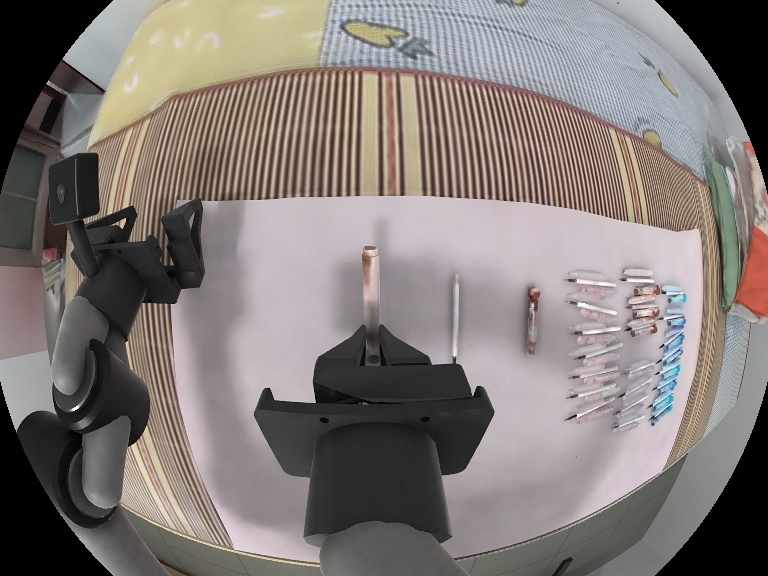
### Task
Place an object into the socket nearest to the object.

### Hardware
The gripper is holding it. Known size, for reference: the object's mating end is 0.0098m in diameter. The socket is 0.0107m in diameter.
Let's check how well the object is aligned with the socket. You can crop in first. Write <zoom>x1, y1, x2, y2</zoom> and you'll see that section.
<zoom>310, 290, 410, 390</zoom>
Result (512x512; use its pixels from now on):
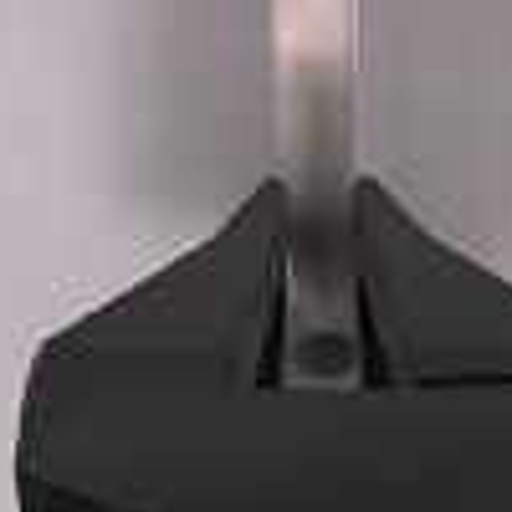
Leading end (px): (323, 325)
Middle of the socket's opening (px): (325, 354)
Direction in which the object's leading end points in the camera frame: [0.00, 0.89, 0.46]
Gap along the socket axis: 3.5 mm
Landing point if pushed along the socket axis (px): (324, 342)
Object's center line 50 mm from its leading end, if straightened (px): (314, 35)
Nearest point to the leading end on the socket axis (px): (324, 336)
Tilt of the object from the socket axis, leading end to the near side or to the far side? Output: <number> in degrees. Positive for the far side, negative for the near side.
1.9
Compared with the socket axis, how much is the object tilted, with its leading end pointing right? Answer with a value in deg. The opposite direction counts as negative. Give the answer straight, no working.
-0.1
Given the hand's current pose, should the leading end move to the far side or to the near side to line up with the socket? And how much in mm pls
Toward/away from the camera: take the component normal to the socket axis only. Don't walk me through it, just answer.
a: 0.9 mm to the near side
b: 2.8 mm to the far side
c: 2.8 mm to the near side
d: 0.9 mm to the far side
c
